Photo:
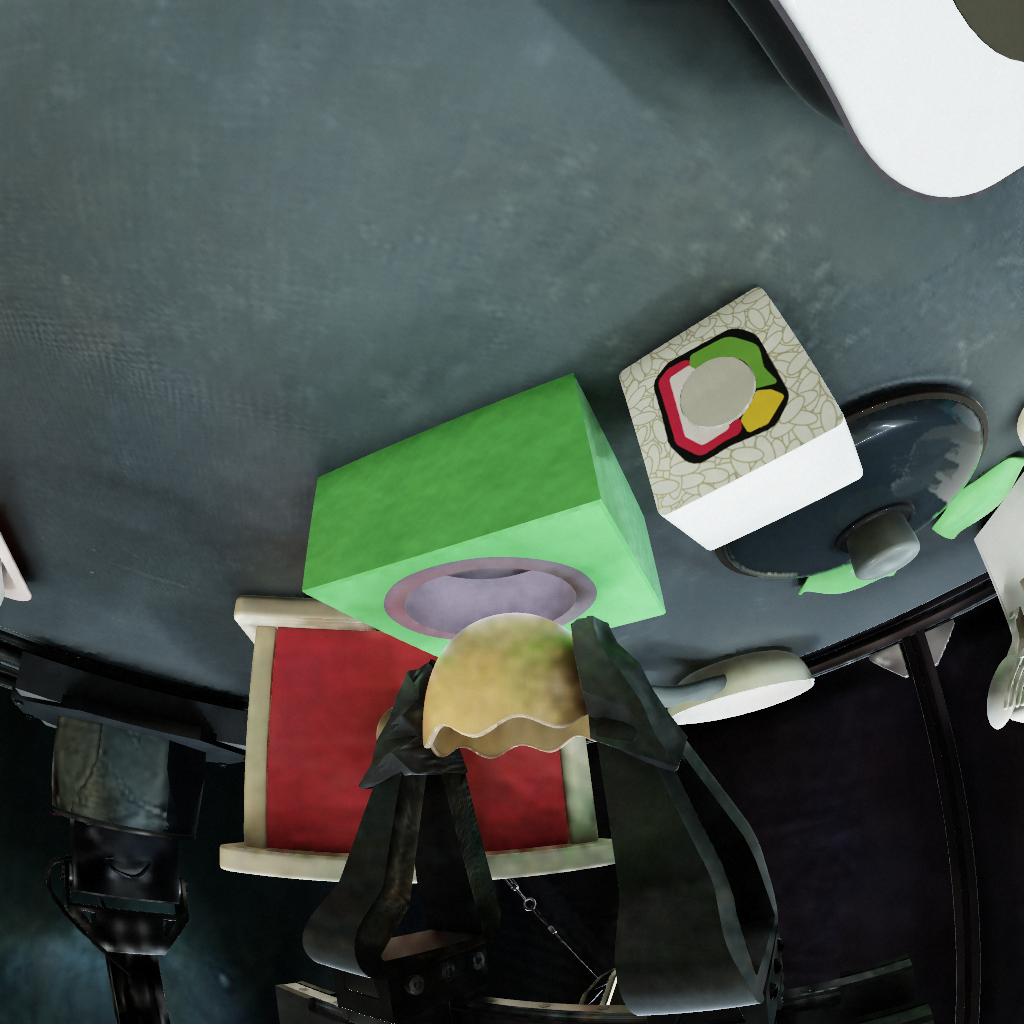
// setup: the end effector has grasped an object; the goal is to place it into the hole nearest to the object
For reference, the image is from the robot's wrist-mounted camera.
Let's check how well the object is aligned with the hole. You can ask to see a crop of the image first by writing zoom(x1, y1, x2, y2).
zoom(340, 450, 710, 820)
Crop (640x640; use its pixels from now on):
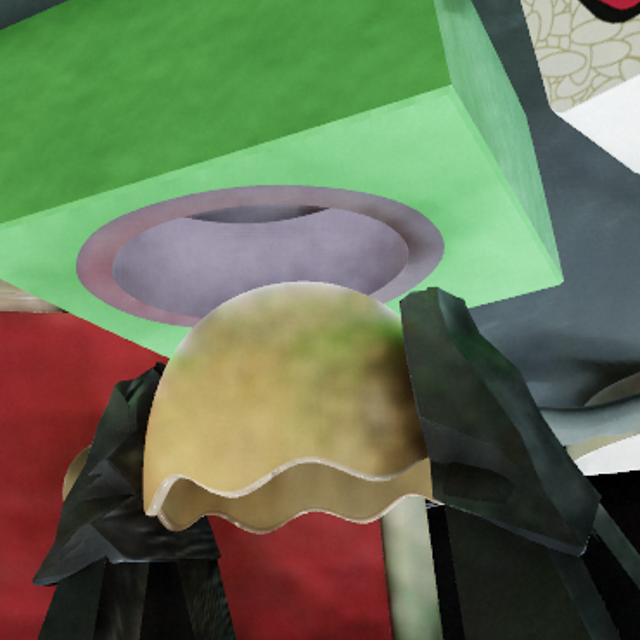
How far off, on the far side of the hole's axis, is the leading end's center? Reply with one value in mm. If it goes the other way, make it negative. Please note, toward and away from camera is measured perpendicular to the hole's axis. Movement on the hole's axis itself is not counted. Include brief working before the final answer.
Leading end at (291, 293), hole at (260, 270)
Gap along the axis ≈ 4.6 mm
Pushed straight in, it lands at (288, 263)
Its miss has a component of 5.6 px nearer to the camera
Scale that way ≈ 2.67 px/mm
Offset = 5.6 / 2.67 = 2.1 mm
Answer: -2.1
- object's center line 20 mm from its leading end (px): (303, 431)
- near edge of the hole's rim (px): (253, 204)
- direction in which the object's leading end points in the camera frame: [-0.08, -0.83, 0.55]
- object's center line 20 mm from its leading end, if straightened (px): (302, 432)
